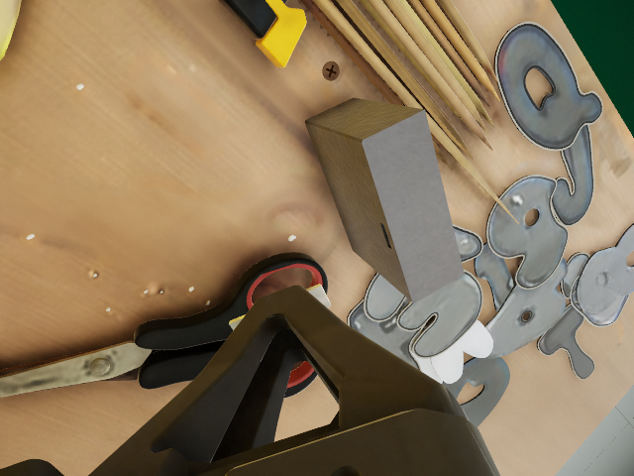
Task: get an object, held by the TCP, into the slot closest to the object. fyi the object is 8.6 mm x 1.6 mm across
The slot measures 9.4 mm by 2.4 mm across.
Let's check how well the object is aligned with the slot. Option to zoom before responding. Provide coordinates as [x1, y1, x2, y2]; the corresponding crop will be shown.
[280, 200, 440, 360]
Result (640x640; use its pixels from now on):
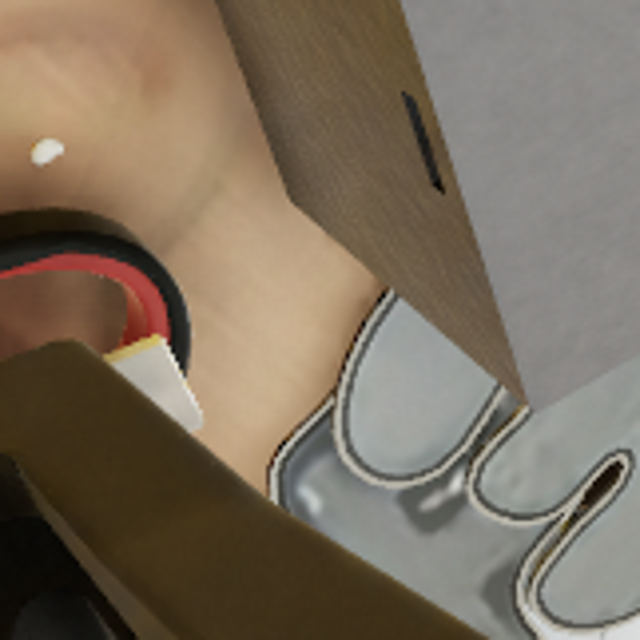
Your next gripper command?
Swing the object's rear end 6° toward the bottom of the picture and 12° nearer to the camera, pivoting on its leading end. Move the object 7.1 mm toward the top of the picture and 5.2 mm further from the camera. Then push it straight in.
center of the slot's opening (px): (423, 143)
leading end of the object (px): (185, 379)
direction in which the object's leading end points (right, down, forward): [0.92, -0.39, -0.05]
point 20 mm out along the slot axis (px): (207, 259)
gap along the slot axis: 26.7 mm
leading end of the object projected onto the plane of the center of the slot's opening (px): (486, 212)
